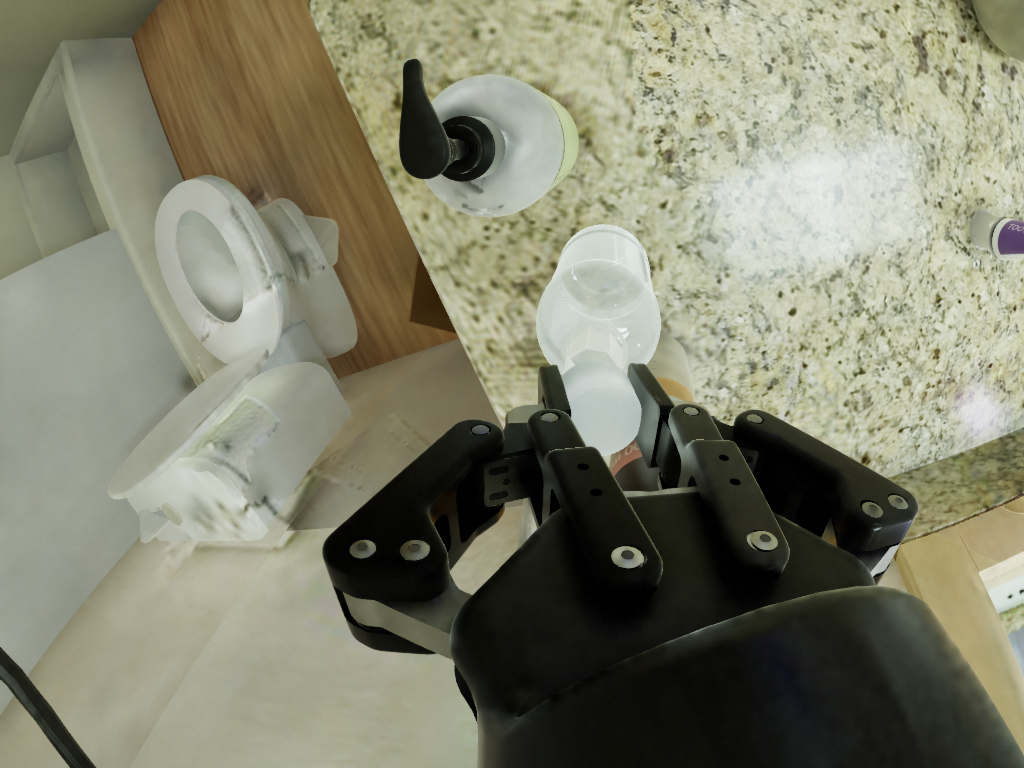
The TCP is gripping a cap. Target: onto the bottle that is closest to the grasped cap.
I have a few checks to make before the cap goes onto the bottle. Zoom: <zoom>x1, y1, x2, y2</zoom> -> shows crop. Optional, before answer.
<zoom>490, 300, 650, 460</zoom>
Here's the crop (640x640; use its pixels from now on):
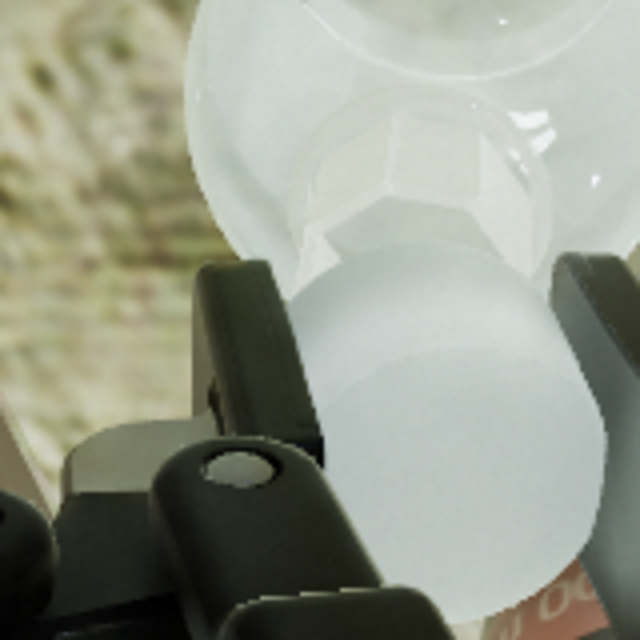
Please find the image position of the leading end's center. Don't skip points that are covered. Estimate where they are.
(409,383)
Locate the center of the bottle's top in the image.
(410,291)
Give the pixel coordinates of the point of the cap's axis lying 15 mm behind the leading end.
(441,473)
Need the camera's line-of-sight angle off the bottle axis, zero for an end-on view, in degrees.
29°
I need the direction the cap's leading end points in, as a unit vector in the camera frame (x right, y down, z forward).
[-0.03, -0.48, 0.88]
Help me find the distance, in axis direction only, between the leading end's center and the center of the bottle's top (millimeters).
14 mm
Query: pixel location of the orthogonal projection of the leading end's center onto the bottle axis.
(400,367)
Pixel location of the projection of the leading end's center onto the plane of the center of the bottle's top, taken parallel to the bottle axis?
(418,306)
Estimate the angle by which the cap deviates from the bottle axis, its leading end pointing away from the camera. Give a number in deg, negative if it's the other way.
2
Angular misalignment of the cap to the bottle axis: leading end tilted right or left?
left
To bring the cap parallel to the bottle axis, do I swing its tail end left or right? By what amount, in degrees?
left, 14°
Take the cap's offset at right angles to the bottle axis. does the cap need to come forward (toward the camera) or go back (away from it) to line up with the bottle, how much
forward, 2 mm
